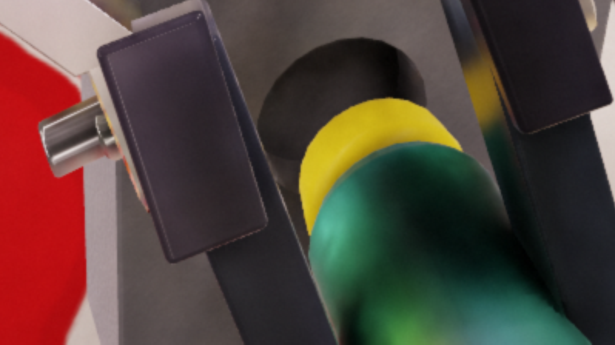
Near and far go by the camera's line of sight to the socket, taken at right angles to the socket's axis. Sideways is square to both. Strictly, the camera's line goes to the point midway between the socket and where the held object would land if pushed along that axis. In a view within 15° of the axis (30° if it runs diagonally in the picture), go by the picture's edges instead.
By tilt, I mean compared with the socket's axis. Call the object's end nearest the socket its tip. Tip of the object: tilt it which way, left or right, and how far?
3° to the left
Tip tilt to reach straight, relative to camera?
4° away from the camera.
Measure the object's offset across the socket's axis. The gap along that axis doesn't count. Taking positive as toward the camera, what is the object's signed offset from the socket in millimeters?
-2.1 mm
